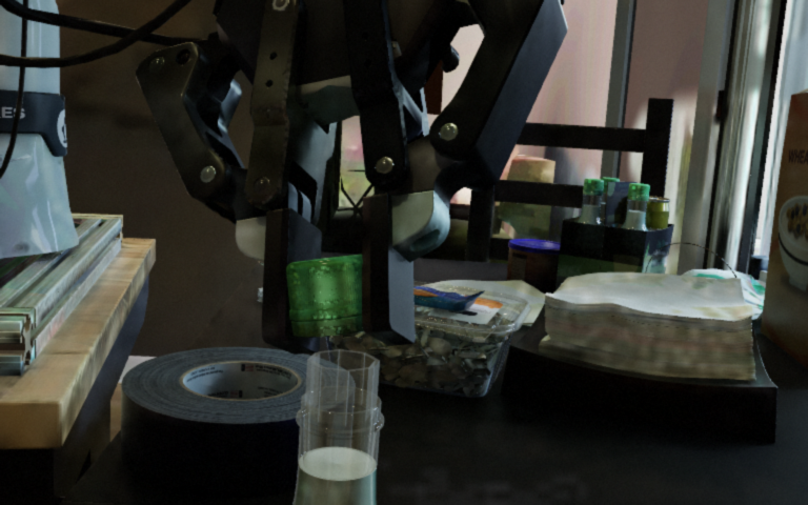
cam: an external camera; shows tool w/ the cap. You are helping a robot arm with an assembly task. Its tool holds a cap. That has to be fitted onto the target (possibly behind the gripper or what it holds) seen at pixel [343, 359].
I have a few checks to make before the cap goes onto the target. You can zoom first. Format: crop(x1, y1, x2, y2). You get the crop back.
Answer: crop(220, 260, 410, 450)
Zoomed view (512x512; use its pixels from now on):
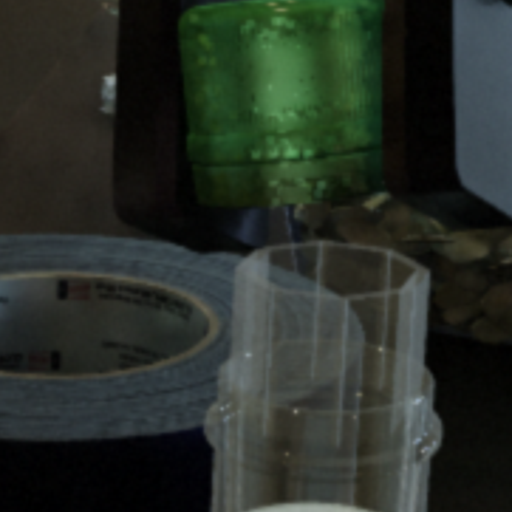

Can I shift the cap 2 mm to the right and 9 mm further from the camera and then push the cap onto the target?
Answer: Not yet. Tilt the cap's top 10.1° to the right and 9.2° nearer to the camera, pivoting on its leading end. Then make that move, and push it straight on.
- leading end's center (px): (321, 188)
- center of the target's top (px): (333, 269)
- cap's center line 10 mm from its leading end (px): (309, 91)
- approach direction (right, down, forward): [-0.07, 0.98, 0.17]
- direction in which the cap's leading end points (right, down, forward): [0.12, 0.99, 0.02]
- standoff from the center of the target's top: 11 mm
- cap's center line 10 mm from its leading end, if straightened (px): (326, 93)
